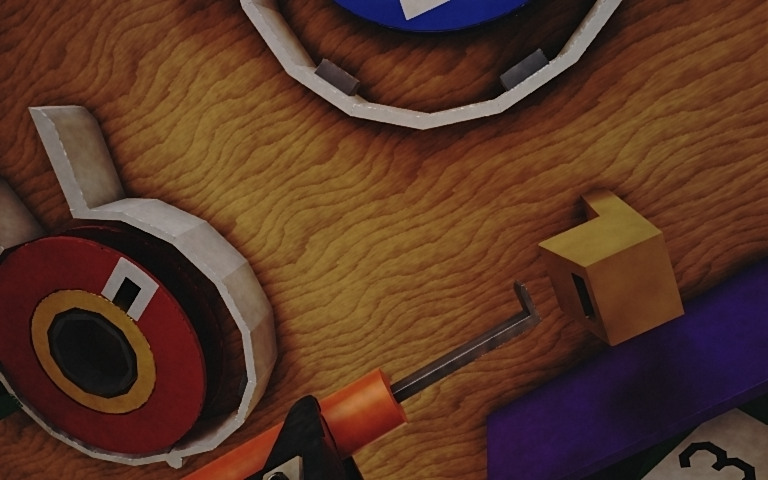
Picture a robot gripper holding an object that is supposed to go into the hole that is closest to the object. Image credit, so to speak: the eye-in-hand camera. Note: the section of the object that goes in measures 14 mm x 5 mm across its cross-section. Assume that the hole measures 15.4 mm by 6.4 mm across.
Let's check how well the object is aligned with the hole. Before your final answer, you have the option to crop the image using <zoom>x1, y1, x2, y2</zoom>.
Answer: <zoom>310, 130, 640, 460</zoom>
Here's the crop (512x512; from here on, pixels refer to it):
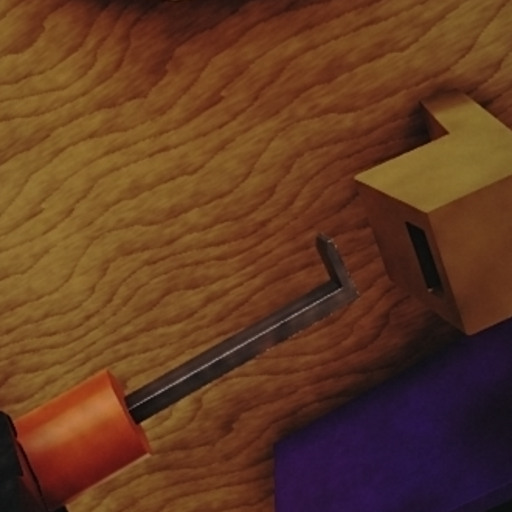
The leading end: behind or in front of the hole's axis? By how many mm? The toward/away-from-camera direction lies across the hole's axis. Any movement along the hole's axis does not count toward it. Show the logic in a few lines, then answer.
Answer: Leading end at (341, 264), hole at (426, 261)
Gap along the axis ≈ 12.6 mm
Pushed straight in, it lands at (400, 238)
Its miss has a component of 11.2 px away from the viewer
Scale that way ≈ 1.86 px/mm
Offset = 11.2 / 1.86 = 6.0 mm
Answer: Behind, 6.0 mm
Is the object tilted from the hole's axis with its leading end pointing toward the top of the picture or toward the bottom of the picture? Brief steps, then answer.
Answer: Leading end at (341, 264)
50 mm back along its center line: (118, 391)
If it were straight, that would be at (107, 369)
The difference has a component of 24.7 px toward the bottom of the picture
At about 5.37 px/mm, that's 24.7 / 5.37 = 4.6 mm
Its tail end leans asin(4.6 / 50) = 5° that way, so its leading end points toward the top of the picture
Answer: Up
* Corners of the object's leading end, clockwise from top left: (322, 231), (334, 238), (361, 298), (348, 288)
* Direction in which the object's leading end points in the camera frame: [0.87, -0.48, 0.04]
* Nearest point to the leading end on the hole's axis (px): (364, 289)
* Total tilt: 5°
